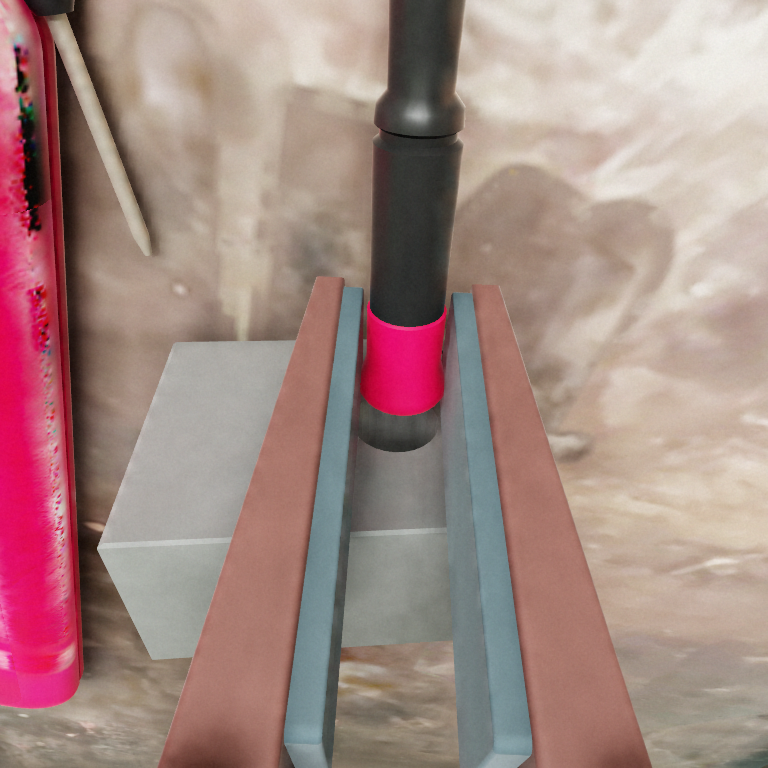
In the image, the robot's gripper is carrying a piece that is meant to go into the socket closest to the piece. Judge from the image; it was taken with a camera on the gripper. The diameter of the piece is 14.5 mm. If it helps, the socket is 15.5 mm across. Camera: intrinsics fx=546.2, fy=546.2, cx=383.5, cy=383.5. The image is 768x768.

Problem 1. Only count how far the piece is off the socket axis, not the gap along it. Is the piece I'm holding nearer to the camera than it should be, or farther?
It's nearer than it should be.

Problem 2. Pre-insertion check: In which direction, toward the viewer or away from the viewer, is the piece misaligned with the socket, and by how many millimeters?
Toward the viewer, 2.1 mm

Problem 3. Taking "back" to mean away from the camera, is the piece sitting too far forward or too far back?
too far forward

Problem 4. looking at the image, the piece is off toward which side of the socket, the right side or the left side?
the right side
